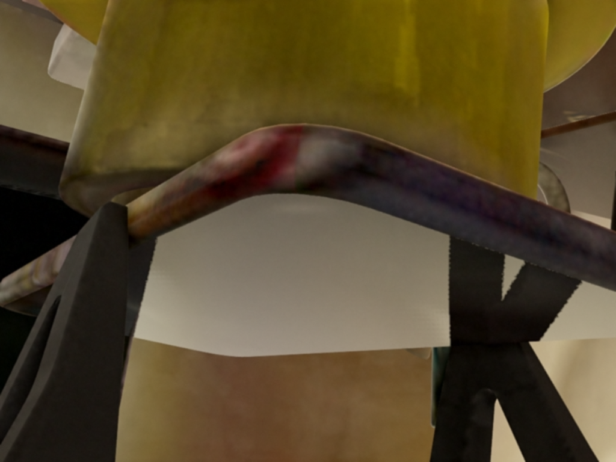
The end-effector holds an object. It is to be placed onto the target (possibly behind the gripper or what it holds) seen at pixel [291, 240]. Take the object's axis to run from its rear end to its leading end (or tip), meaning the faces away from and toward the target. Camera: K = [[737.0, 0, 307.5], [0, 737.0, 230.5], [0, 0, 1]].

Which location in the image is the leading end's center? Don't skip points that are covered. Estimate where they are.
(256, 279)
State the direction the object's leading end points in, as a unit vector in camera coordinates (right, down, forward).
[0.14, -0.95, 0.29]
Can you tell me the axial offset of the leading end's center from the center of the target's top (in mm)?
8
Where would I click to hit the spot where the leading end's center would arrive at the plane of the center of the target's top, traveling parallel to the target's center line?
(263, 240)
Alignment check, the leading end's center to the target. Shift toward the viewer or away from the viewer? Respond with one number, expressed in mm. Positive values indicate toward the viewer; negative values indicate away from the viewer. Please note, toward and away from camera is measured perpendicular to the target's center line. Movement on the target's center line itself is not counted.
6
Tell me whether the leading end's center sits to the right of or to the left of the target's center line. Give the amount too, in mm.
6 mm left
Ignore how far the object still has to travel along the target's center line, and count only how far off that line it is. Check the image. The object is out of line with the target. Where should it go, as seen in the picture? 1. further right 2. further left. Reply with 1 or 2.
1
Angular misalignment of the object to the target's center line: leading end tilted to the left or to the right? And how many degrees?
0°
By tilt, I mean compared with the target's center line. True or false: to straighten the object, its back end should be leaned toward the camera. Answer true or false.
false
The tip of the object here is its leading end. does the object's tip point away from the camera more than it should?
yes
